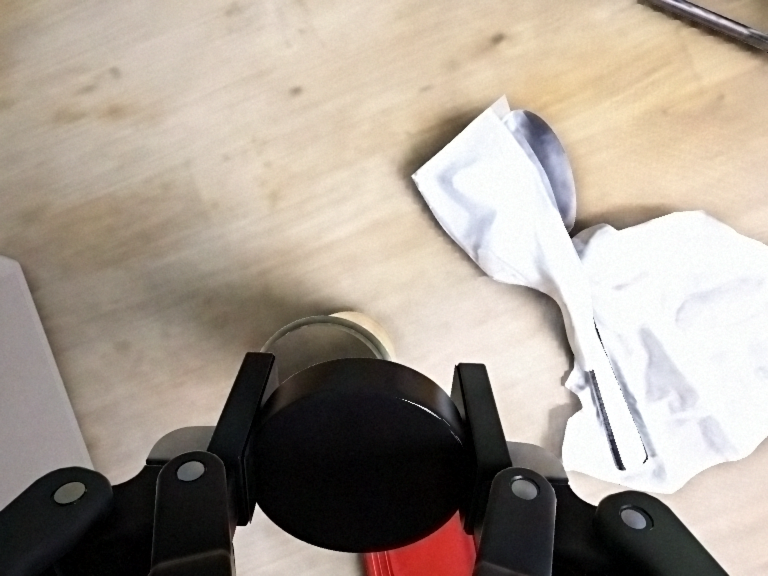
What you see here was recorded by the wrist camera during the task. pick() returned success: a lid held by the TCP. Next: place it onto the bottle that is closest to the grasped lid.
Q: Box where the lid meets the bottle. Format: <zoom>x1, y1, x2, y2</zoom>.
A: <zoom>100, 116, 560, 576</zoom>
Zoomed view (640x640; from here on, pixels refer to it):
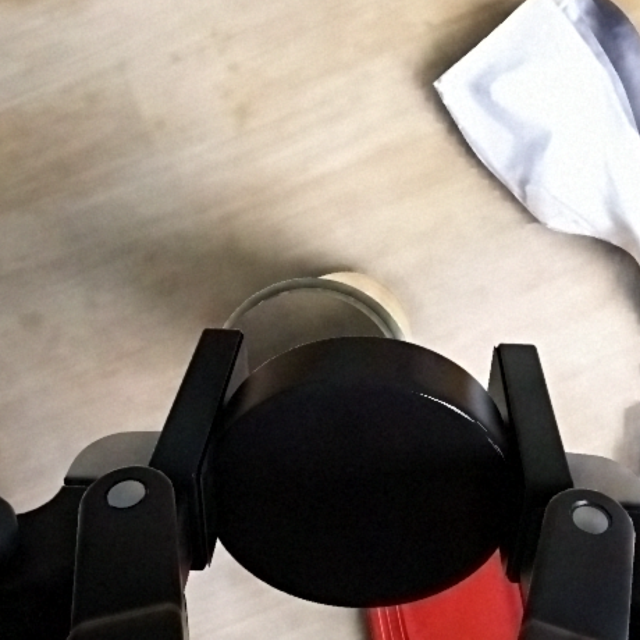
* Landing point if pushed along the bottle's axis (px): [376, 403]
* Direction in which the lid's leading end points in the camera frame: [0.00, -0.45, 0.89]
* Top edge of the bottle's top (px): [304, 291]
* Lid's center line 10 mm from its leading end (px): [360, 499]
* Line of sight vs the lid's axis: 43°

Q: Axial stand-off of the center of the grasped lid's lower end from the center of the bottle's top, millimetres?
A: Can't tell exactly from nearly end-on: probably 39 to 58 mm. A side view would help.
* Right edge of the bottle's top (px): [403, 390]

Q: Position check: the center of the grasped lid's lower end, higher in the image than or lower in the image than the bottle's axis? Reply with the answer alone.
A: Lower

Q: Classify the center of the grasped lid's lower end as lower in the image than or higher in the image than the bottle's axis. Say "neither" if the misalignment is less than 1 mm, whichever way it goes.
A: Lower

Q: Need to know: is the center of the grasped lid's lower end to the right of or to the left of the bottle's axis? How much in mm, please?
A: 16.5 mm right
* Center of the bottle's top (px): [304, 390]

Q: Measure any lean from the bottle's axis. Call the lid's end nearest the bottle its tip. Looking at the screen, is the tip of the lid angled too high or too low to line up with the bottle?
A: Too high

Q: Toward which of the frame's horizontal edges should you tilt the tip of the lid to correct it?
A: Toward the bottom edge
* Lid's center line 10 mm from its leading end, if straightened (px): [358, 472]
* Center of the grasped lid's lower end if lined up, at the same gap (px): [267, 437]
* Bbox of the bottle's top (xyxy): [208, 292, 402, 487]
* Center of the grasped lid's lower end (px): [362, 455]
